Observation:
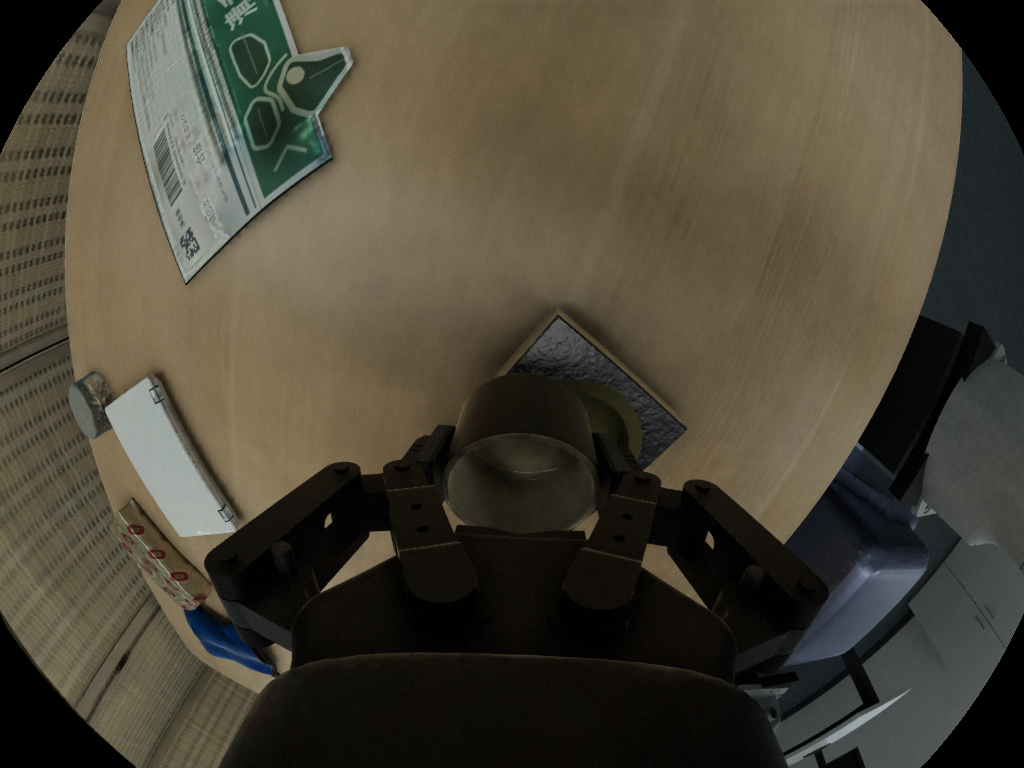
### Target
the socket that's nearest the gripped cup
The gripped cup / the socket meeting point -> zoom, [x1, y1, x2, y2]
[360, 200, 700, 540]
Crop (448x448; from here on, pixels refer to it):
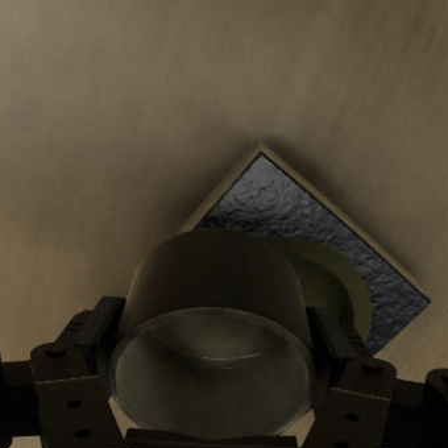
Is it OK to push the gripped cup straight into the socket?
No. Tilt the gripped cup's back end 9° closer to the camera, pivoting on its leading end. Move the gripped cup 20.9 mm right and 22.8 mm farther from the camera. Then slide it straight in.
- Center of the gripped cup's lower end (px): [215, 299]
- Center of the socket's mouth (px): [277, 326]
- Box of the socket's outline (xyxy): [200, 255, 353, 386]
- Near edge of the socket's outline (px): [275, 255]
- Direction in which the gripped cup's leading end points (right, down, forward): [0.05, -0.53, 0.85]
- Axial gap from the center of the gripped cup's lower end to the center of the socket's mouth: 17.1 mm
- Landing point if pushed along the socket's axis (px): [217, 276]
